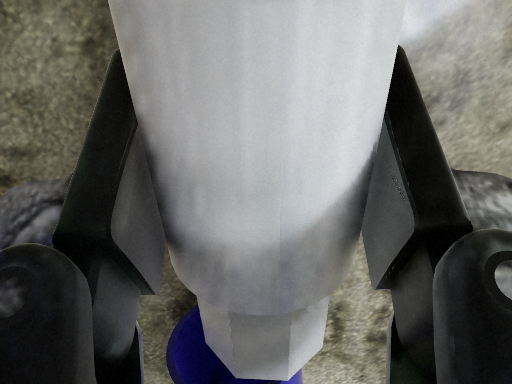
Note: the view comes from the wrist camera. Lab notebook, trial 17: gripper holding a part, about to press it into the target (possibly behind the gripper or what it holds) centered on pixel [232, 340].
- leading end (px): [264, 323]
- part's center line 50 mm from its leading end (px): [261, 159]
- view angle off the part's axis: 33 degrees
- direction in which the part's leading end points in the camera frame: [0.03, 0.79, 0.62]
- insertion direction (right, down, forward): [0.11, 0.85, 0.51]
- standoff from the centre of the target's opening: 7.4 mm
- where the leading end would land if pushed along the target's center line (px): [267, 342]
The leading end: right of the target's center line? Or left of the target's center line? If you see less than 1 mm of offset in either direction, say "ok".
right
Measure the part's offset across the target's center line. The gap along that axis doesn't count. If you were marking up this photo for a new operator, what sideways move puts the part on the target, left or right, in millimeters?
Left, 9.0 mm
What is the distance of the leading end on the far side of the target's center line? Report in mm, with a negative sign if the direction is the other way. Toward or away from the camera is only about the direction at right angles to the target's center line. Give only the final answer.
-3.2
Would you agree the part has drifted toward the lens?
Yes
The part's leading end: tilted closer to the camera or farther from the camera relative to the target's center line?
farther
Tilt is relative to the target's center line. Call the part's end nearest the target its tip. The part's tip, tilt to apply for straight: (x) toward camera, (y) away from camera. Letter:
x
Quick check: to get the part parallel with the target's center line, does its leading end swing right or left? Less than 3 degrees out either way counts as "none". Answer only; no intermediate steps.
right
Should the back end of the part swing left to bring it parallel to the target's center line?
yes
